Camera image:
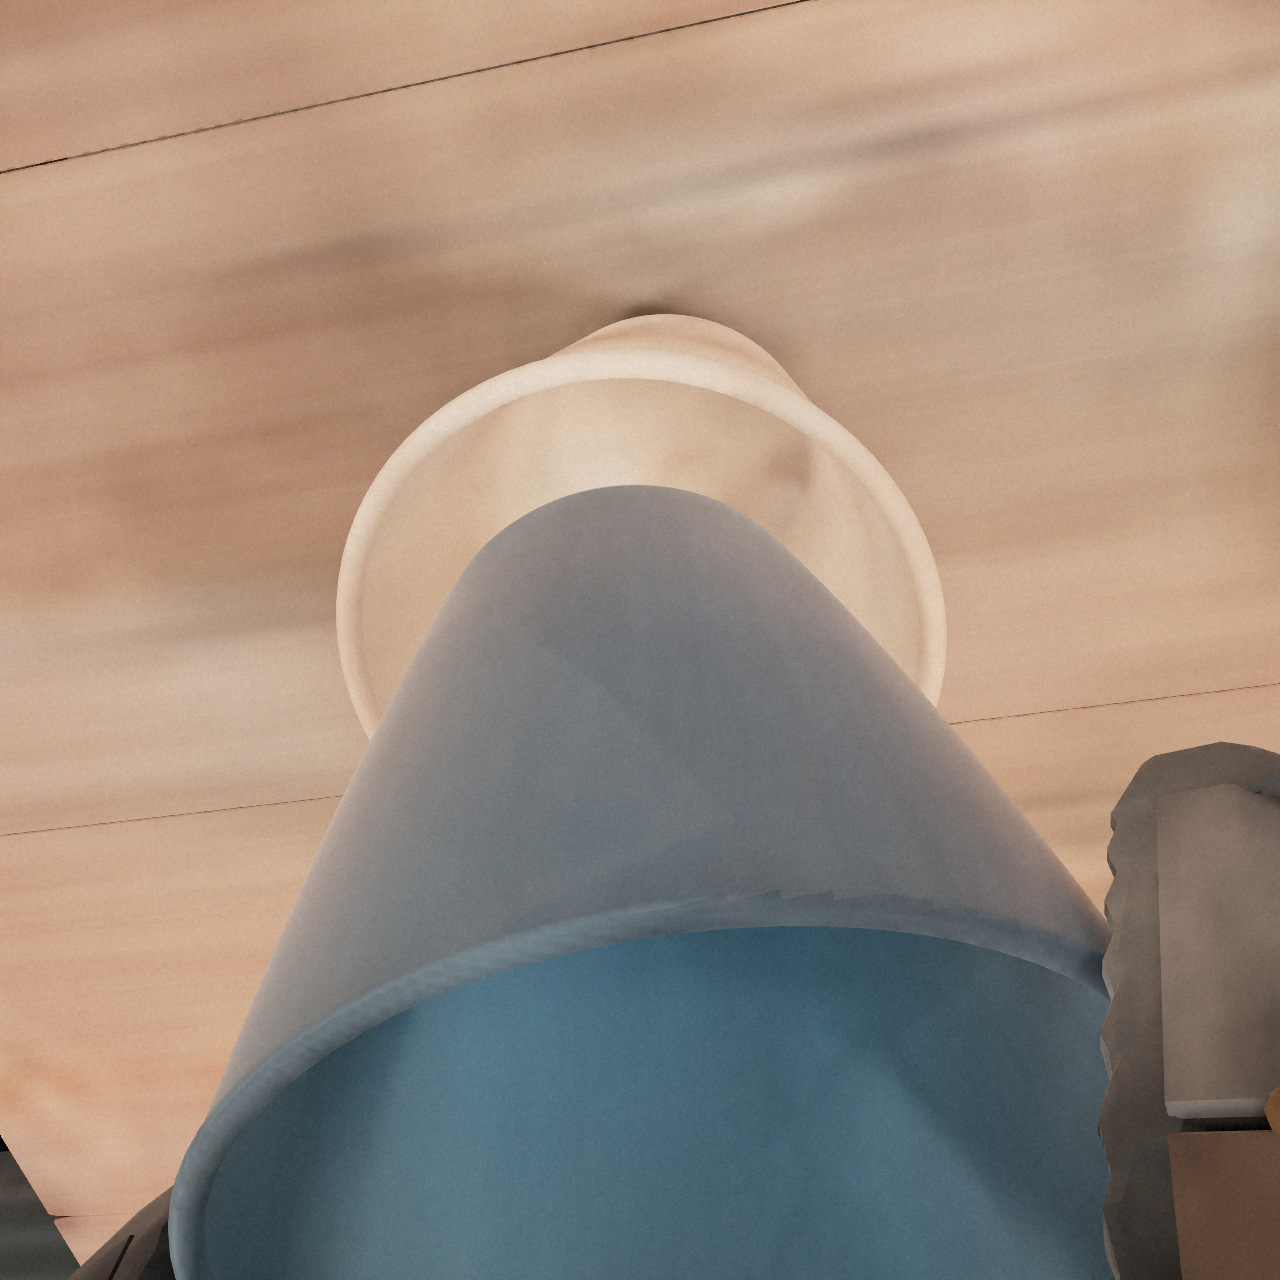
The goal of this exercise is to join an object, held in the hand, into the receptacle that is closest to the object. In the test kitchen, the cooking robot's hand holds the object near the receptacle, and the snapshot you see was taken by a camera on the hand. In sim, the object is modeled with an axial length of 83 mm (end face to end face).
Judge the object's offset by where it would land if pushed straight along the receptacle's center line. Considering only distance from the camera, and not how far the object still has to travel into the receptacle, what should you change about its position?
Move it farther from the camera
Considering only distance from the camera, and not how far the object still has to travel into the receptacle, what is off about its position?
It is too close to the camera
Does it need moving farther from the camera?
Yes.
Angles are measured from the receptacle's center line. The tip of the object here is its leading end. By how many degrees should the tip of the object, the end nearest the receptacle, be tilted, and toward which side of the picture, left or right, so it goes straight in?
11° to the right
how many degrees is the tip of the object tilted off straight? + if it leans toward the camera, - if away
+7°
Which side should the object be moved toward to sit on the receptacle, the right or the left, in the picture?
right
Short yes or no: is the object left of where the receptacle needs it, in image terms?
Yes
